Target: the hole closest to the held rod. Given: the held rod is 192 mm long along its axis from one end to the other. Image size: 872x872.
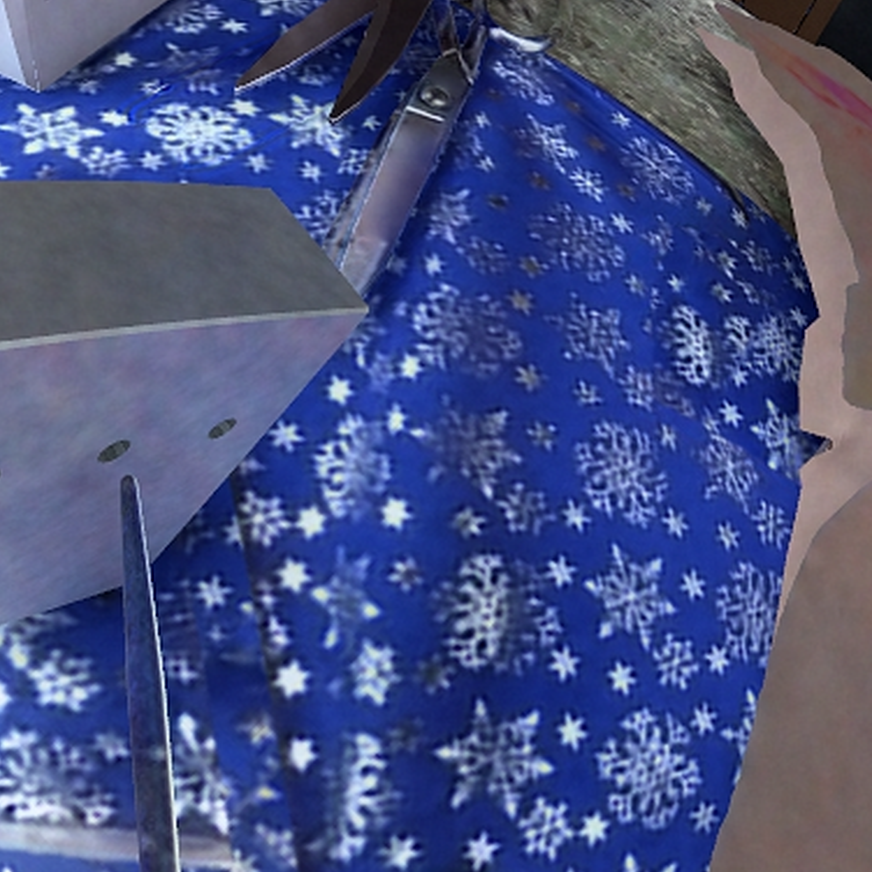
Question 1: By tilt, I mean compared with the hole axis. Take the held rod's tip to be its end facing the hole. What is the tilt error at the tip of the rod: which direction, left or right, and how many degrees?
Right, 22.3°
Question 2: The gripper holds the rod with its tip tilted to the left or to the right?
The tip is tilted to the right.
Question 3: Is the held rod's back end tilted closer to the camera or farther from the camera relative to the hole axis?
closer
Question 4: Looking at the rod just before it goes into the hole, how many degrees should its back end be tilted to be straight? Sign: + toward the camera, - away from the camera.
-10.3°
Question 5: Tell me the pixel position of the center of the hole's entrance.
(114, 451)
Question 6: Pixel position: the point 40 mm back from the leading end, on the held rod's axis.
(152, 766)
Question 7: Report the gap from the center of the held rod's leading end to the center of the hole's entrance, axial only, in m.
0.004 m
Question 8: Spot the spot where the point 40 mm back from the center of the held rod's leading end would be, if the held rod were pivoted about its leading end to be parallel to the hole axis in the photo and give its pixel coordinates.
(278, 731)
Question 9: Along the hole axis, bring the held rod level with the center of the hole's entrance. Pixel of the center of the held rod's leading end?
(113, 450)
